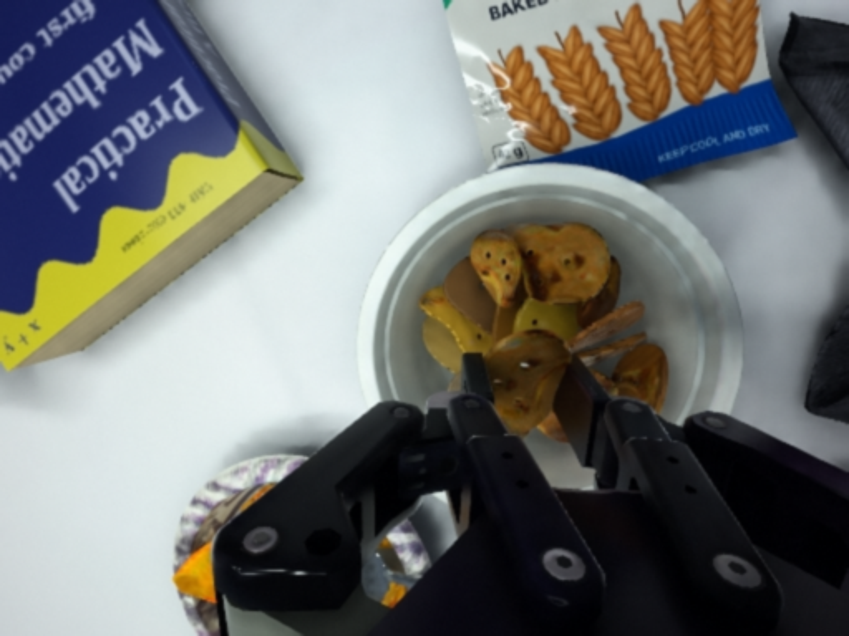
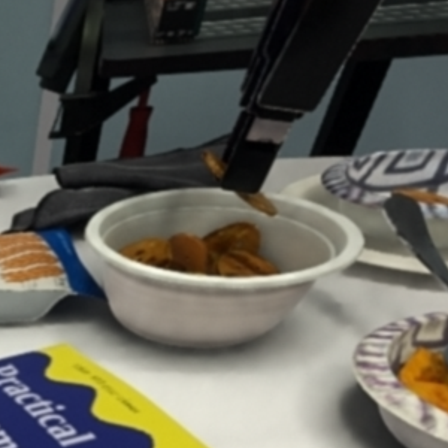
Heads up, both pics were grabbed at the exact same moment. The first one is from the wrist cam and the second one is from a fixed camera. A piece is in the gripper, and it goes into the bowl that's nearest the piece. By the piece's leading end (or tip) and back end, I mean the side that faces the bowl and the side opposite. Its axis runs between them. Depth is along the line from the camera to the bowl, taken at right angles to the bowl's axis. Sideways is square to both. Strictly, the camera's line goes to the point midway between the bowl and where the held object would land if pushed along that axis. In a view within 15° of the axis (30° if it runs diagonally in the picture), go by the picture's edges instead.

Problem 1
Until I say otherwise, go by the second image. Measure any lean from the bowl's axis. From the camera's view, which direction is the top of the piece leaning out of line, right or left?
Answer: Right
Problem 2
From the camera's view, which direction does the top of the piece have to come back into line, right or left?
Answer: Left
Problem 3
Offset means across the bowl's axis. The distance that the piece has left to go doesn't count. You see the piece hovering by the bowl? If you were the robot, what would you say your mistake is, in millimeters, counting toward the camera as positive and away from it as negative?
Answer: +9.6 mm
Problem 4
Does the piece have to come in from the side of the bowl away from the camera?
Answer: No
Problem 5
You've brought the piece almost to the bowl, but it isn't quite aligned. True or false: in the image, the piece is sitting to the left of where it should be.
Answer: False
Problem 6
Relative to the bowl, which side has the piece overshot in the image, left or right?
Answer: Right
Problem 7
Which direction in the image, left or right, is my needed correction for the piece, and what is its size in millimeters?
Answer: Left, 3.2 mm
